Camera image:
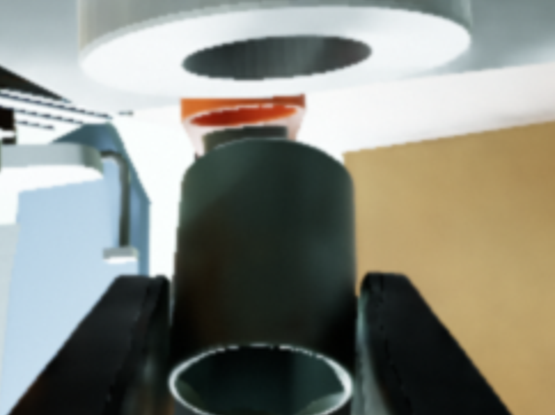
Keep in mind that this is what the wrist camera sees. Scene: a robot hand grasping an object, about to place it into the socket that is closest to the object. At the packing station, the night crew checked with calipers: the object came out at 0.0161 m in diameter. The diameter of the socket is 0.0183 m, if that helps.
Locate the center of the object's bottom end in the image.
(267, 184)

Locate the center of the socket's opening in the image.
(277, 59)

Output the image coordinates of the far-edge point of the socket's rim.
(277, 79)

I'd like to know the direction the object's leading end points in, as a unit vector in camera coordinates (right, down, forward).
[0.01, -0.71, 0.70]

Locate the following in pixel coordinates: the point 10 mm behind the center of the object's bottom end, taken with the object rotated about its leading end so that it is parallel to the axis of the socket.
(275, 296)

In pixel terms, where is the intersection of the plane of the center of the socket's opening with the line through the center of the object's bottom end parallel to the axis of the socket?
(259, 62)

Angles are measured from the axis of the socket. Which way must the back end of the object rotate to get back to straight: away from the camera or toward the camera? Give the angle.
Away from the camera, 26°

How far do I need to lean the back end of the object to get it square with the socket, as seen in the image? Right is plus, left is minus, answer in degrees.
5°

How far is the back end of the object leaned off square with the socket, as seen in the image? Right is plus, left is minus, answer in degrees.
-5°
